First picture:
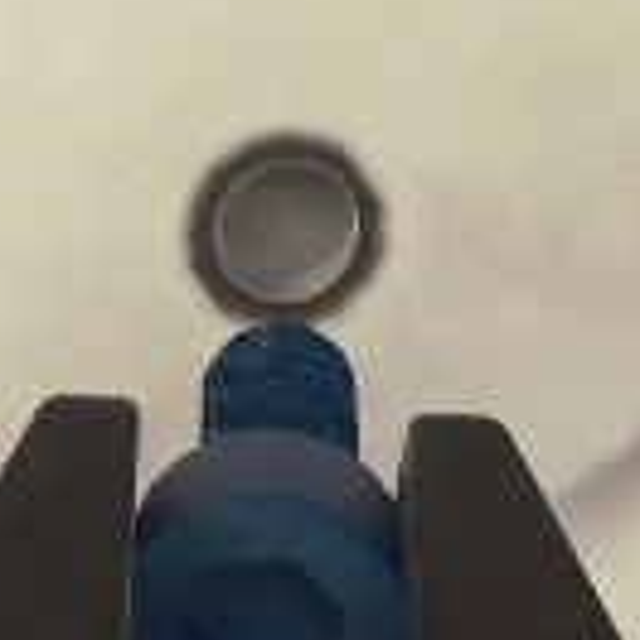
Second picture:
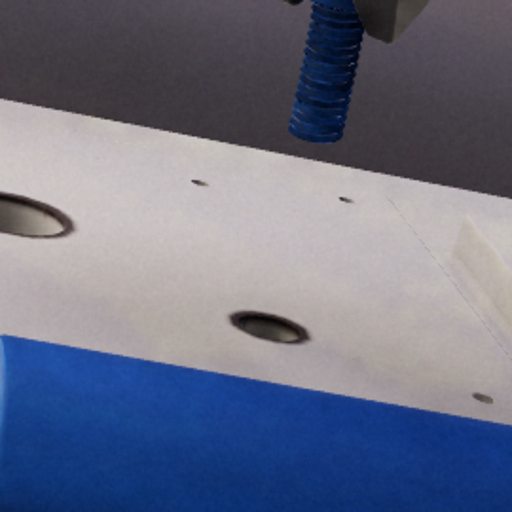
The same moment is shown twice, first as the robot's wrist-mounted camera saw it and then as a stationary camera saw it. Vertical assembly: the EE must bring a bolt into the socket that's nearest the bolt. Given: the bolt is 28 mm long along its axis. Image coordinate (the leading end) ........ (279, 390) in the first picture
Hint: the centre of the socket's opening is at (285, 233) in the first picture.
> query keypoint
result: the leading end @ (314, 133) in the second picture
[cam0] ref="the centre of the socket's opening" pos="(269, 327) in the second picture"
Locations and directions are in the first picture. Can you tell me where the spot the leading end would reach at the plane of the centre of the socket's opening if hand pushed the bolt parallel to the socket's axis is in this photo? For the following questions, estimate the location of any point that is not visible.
(282, 278)

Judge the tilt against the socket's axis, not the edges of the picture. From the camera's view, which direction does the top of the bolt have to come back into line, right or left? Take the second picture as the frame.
Right

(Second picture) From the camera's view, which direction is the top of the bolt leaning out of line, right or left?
Left

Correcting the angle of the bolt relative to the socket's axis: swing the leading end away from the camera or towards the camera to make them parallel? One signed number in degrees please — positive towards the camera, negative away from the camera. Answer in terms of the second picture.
7

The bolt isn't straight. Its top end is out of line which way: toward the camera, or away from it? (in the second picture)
toward

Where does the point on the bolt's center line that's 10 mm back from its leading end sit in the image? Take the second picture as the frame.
(328, 66)

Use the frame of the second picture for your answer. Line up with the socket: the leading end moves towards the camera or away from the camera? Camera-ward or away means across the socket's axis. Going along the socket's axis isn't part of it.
away

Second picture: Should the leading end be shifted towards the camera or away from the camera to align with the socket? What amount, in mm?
2.6 mm away

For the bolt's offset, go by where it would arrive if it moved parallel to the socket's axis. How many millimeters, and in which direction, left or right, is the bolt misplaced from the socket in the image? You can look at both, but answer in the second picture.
1.2 mm, left

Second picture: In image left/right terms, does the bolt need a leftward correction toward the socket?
No

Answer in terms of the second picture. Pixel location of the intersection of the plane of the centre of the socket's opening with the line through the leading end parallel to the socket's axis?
(260, 330)

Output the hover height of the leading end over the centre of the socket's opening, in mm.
30.7

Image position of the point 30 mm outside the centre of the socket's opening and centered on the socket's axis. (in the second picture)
(322, 136)
